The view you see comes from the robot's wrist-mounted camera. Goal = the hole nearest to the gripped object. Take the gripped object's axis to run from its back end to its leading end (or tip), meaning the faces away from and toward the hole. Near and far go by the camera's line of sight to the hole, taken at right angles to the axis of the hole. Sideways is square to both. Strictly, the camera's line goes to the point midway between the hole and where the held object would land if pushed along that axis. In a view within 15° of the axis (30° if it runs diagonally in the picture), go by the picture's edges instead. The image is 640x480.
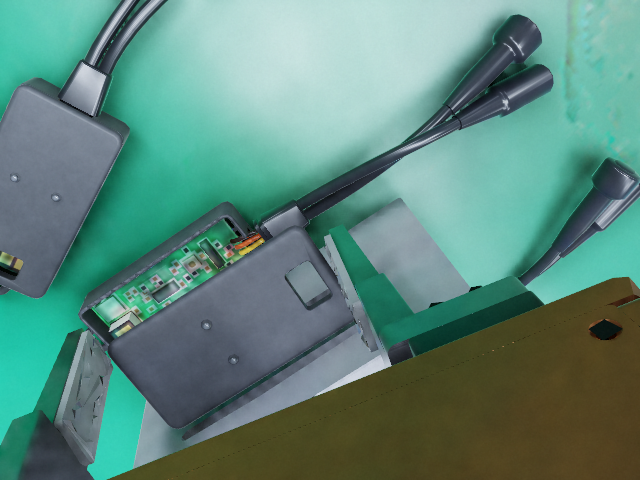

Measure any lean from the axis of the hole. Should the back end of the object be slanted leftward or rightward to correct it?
It should be slanted leftward.
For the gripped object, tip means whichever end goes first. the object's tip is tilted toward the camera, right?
yes
